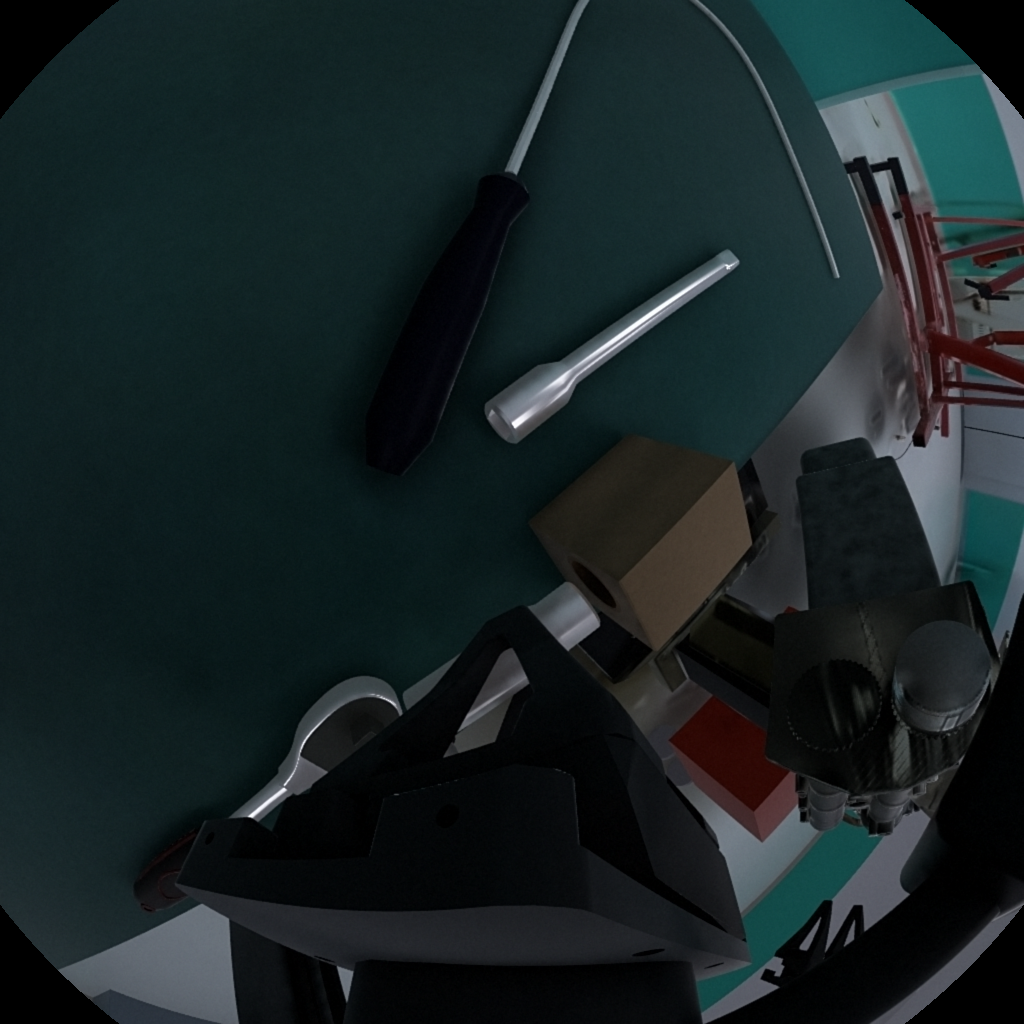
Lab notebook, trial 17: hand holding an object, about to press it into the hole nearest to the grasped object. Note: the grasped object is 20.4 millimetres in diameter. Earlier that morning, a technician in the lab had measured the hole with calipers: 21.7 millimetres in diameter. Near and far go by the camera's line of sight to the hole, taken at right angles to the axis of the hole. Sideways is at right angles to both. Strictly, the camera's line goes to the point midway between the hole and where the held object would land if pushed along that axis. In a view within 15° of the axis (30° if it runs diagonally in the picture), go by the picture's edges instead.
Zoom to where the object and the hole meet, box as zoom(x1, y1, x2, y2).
zoom(470, 490, 680, 700)
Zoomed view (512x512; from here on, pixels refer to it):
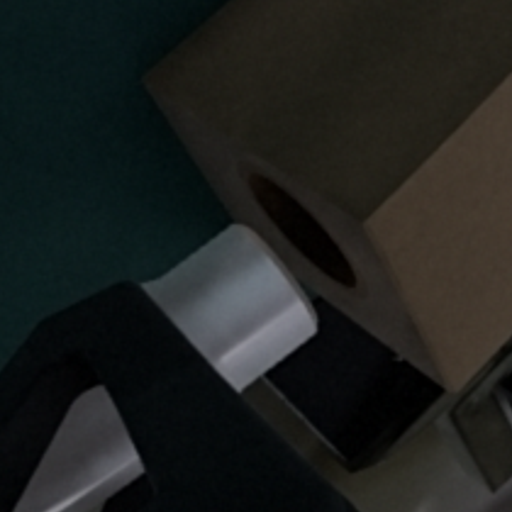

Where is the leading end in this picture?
(279, 274)

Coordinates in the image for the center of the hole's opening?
(301, 230)

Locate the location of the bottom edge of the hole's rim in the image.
(354, 287)

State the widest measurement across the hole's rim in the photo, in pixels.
155 px

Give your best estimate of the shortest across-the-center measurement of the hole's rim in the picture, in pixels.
33 px

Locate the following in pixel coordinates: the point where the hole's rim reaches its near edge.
(314, 218)

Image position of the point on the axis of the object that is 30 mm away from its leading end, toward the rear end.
(94, 411)

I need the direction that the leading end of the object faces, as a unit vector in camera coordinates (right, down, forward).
[0.81, -0.57, 0.13]

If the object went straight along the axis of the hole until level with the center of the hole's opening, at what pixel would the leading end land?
(320, 235)

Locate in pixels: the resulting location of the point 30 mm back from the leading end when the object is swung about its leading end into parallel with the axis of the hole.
(108, 429)

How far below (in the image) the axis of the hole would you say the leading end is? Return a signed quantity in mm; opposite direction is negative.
2.3

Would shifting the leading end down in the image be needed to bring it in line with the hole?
No

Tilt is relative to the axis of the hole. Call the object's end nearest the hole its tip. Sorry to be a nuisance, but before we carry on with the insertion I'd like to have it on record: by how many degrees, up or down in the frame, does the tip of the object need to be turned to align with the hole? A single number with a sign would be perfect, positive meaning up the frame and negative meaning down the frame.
+6°

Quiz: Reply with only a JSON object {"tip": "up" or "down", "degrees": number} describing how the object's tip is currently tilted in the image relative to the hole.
{"tip": "down", "degrees": 6}

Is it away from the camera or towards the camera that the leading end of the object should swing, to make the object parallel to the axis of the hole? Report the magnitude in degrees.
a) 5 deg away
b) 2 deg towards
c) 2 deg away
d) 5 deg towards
c

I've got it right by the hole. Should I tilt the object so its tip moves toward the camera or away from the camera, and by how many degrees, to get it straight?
Tip away from the camera, 2°

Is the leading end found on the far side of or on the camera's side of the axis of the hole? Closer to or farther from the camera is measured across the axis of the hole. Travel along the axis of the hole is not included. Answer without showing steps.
Camera's side

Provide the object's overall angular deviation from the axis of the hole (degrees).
6 deg
